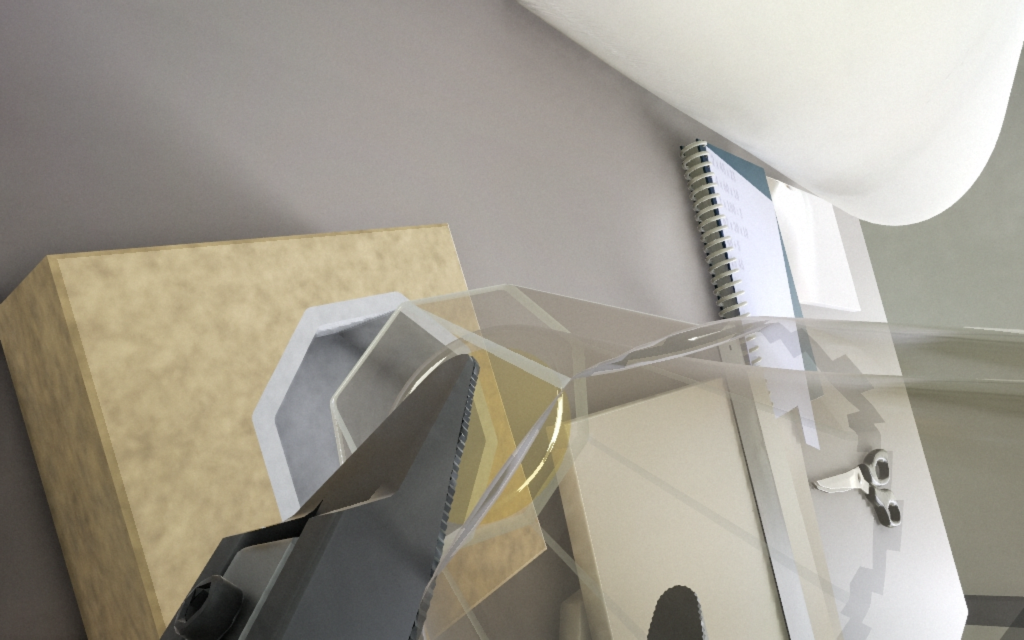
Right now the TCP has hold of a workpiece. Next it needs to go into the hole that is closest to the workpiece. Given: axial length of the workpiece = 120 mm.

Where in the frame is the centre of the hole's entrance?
(395, 431)
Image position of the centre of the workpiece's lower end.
(468, 418)
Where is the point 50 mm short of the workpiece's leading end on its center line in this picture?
(587, 521)
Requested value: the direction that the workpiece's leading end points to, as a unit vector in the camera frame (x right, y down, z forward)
[-0.43, -0.19, 0.88]
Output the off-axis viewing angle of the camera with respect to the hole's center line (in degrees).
39°
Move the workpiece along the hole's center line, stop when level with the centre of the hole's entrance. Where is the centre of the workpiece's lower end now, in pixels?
(383, 435)
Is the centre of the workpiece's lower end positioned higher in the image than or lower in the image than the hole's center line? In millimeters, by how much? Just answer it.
0 mm
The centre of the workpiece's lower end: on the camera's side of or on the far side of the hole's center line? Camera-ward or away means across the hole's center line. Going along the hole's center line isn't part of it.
Camera's side
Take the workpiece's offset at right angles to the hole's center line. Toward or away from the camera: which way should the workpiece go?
Away from the camera
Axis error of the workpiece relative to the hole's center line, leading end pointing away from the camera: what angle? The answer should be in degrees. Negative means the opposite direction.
26
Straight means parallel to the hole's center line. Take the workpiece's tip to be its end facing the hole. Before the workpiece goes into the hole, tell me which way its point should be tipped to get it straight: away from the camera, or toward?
Toward
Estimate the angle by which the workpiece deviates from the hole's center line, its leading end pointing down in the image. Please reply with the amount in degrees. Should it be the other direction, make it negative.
-23
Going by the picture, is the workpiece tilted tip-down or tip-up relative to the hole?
tip-up
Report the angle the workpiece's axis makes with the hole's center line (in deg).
34°
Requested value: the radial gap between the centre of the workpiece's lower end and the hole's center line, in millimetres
4 mm
